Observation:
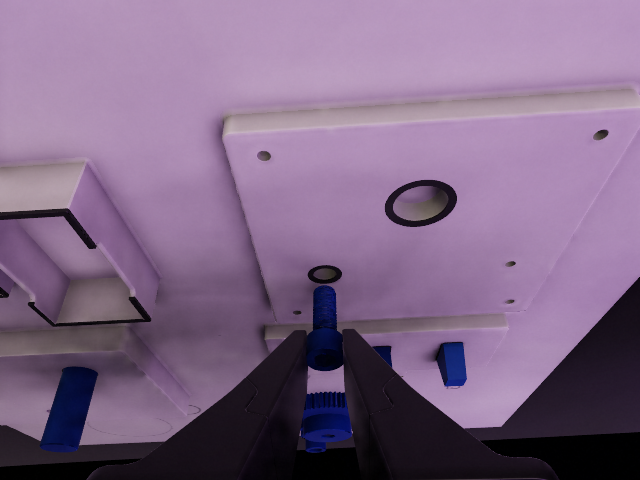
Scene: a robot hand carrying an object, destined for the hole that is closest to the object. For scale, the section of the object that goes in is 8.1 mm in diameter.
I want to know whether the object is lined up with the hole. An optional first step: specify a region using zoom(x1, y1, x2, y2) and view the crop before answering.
zoom(230, 200, 410, 380)
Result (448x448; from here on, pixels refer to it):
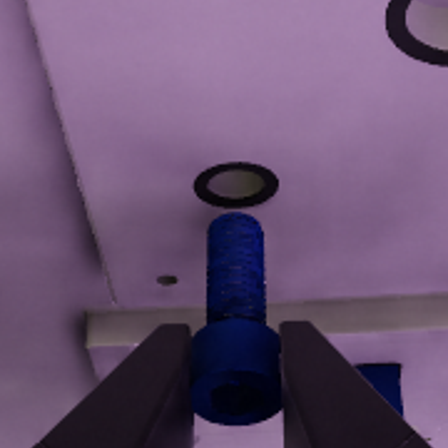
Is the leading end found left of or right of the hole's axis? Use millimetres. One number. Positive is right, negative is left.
0
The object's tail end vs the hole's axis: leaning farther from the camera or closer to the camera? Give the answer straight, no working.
Closer
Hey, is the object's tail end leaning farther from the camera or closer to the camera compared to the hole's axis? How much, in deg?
12 degrees closer
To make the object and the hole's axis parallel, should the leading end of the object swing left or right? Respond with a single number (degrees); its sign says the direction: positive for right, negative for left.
-1
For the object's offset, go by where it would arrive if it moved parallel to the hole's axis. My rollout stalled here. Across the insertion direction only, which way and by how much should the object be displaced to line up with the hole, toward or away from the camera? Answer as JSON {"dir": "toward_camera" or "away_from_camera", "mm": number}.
{"dir": "away_from_camera", "mm": 3}
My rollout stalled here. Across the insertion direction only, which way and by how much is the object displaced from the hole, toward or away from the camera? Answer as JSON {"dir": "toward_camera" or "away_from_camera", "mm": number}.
{"dir": "toward_camera", "mm": 3}
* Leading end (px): (235, 231)
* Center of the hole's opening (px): (236, 186)
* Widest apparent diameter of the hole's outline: 58 px
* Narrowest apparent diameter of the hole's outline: 31 px
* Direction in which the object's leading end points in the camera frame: [0.00, -0.66, 0.75]
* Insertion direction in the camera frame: [-0.03, -0.80, 0.60]
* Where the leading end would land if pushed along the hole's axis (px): (233, 173)
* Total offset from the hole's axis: 4 mm
